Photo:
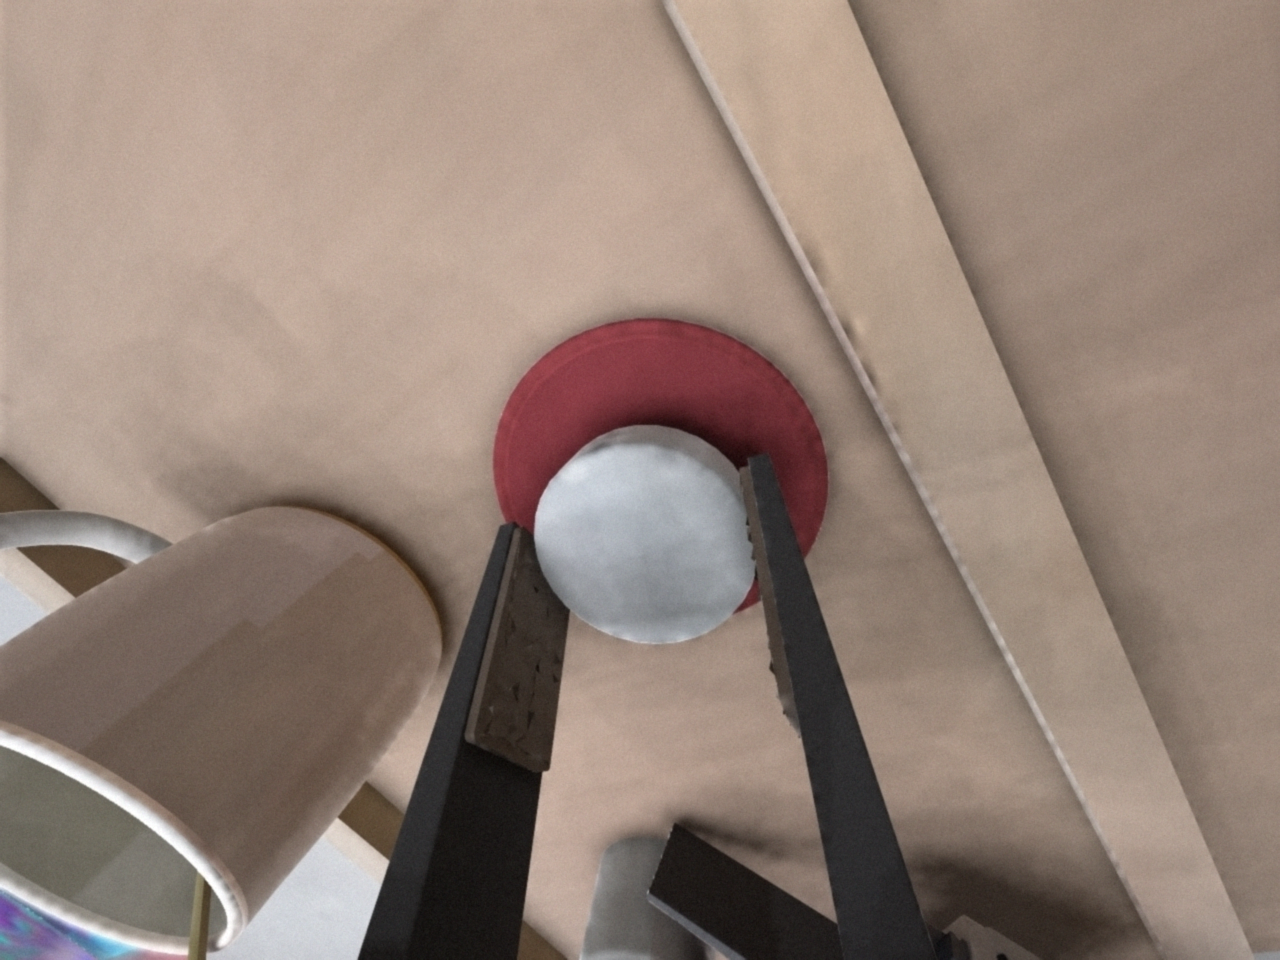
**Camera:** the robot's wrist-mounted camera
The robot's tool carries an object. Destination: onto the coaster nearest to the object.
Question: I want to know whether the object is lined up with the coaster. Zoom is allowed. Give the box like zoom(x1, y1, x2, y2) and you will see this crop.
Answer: zoom(430, 200, 1010, 780)
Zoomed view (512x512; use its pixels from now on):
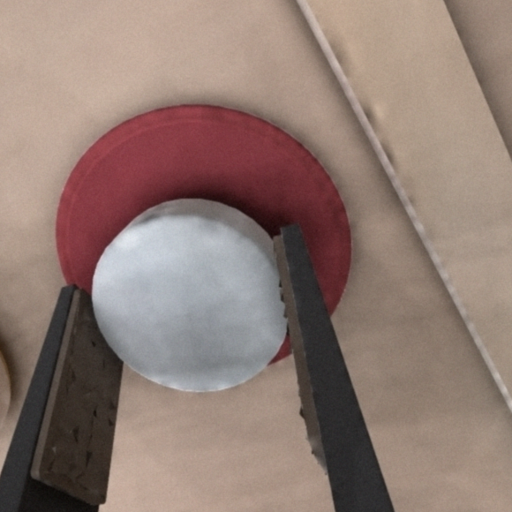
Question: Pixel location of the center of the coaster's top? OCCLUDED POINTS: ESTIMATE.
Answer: (195, 259)
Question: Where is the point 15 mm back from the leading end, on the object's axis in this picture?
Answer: (185, 311)
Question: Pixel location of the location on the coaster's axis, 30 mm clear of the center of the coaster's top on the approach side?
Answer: (177, 315)
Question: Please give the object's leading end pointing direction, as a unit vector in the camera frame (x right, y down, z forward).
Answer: [0.19, -0.36, 0.91]
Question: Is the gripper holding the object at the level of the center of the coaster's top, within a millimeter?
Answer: No
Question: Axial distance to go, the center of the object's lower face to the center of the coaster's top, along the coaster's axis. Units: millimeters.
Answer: 11.3 mm
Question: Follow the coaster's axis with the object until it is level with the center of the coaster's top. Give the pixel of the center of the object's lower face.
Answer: (201, 265)
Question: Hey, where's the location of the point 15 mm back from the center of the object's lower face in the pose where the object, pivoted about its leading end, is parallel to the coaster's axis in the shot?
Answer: (187, 314)
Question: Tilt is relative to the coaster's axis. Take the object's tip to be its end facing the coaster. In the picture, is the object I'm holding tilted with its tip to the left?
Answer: No
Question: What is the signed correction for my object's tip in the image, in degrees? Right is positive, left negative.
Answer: -2°
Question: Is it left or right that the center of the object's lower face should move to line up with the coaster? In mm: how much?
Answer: Left, 2.2 mm
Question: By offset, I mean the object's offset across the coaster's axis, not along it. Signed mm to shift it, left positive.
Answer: 2.2 mm
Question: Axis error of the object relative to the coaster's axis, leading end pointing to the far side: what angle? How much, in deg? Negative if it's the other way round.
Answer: +3
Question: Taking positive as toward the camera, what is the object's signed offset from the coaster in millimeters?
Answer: -1.3 mm
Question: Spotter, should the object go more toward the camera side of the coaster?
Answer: Yes
